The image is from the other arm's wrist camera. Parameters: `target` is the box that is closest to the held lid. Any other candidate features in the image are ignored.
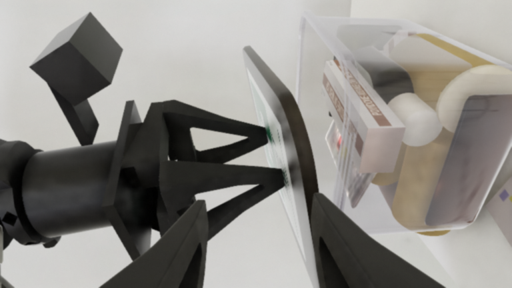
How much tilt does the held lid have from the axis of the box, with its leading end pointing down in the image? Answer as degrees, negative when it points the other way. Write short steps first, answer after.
Leading end at (280, 149)
10 mm back along its center line: (267, 152)
If it were straight, that would be at (267, 149)
The difference has a component of 3.1 px down in the image
At about 1.35 px/mm, that's 3.1 / 1.35 = 2.3 mm
Its rear end leans asin(2.3 / 10) = 13° that way, so its leading end points up in the image
Answer: -13
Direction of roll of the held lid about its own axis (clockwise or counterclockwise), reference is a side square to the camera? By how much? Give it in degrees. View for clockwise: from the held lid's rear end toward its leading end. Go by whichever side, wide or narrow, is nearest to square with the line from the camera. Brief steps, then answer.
Across its leading end, its midline runs from (263, 61) to (293, 216)
Square to the camera, that would run from (258, 63) to (303, 236)
So it's rolled about 30° clockwise
Answer: 30° clockwise
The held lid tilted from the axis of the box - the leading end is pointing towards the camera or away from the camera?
away
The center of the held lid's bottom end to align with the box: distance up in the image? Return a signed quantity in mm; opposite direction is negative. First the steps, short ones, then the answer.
Leading end at (280, 149), box at (309, 111)
Gap along the axis ≈ 23.9 mm
Pushed straight on, it lands at (313, 148)
Its miss has a component of 36.6 px down in the image
Scale that way ≈ 1.32 px/mm
Offset = 36.6 / 1.32 = 27.7 mm
Answer: 27.7
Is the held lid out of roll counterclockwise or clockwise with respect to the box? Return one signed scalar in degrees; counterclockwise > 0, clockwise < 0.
5
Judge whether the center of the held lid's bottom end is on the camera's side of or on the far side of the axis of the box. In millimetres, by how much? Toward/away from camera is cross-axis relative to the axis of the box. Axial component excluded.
Can't tell exactly from this view: somewhere between 28.0 mm to the camera's side and 9.0 mm to the camera's side. A closer look or another angle would help.
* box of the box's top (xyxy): [293, 5, 354, 266]
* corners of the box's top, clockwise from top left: (299, 5), (354, 69), (324, 266), (293, 127)
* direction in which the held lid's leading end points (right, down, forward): [0.97, -0.25, 0.04]
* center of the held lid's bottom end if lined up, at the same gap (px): (279, 112)
